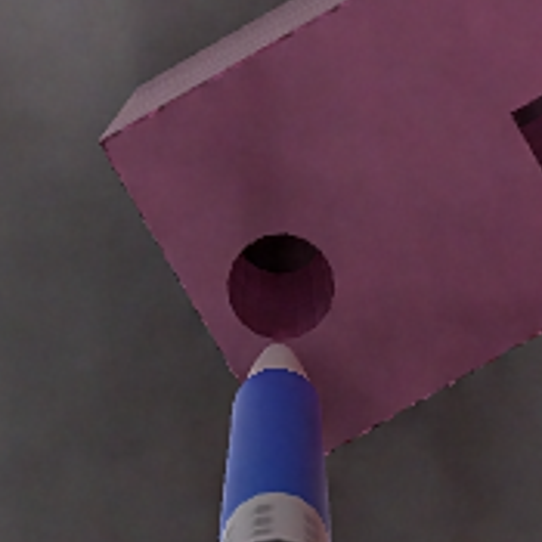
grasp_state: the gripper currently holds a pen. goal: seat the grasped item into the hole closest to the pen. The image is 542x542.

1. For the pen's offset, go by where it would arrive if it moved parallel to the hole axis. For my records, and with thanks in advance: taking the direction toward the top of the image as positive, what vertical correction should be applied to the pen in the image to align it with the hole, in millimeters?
+8.7 mm

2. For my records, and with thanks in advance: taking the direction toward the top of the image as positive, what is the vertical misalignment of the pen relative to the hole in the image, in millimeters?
-8.7 mm
